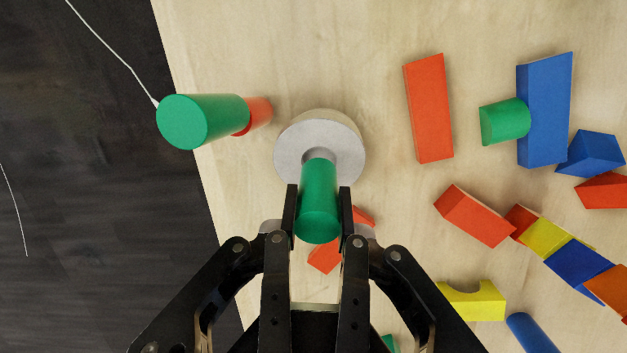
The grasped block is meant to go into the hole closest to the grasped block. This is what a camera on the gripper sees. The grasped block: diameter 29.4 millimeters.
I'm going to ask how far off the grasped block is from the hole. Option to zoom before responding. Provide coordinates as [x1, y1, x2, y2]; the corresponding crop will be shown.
[230, 90, 380, 240]
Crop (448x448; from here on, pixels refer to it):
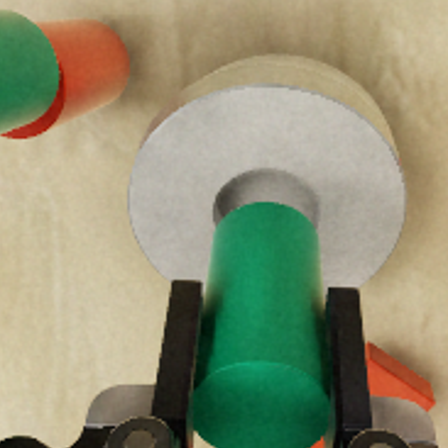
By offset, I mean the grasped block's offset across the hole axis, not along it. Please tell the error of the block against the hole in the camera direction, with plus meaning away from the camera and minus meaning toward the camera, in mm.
-4.0 mm
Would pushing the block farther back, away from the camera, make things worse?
No
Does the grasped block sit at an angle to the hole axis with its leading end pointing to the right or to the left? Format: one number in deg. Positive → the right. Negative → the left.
0
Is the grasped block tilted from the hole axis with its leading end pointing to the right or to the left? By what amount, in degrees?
0°
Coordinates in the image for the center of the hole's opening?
(266, 215)
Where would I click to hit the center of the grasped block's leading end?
(265, 246)
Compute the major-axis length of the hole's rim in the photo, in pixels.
108
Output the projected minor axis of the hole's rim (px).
89
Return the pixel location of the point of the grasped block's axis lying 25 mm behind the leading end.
(263, 305)
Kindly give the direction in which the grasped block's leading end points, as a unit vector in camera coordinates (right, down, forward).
[0.04, -0.58, 0.81]
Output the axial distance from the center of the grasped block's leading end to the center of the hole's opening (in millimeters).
21.2
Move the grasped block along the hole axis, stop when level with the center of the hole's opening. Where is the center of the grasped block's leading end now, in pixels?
(266, 203)
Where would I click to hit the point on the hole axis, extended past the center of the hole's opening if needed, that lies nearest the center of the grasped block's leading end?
(265, 258)
